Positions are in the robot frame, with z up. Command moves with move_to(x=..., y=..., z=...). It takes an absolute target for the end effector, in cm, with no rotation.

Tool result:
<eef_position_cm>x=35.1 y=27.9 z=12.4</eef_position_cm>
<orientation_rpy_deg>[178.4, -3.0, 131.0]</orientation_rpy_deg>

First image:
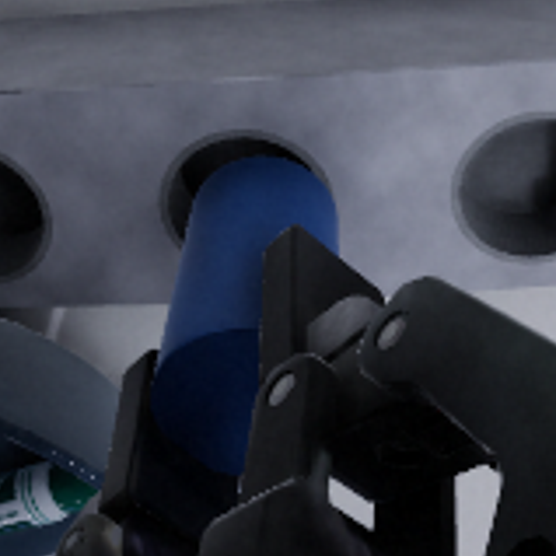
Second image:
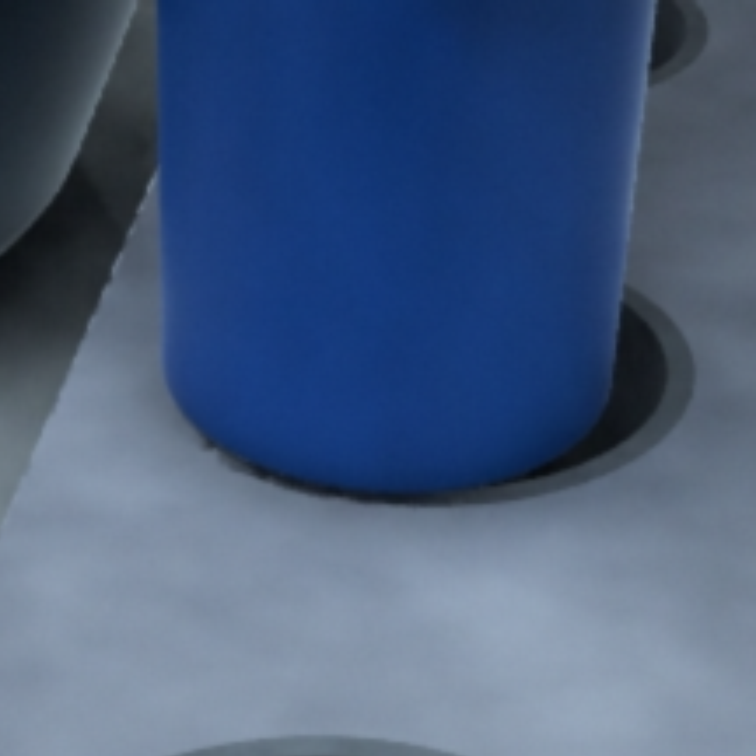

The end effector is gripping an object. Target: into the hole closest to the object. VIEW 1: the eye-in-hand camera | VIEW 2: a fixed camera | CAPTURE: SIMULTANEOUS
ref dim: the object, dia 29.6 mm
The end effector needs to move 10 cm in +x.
move_to(x=45.1, y=27.9, z=12.4)

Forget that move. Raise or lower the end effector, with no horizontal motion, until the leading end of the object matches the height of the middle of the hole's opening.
move_to(x=35.1, y=27.9, z=12.3)
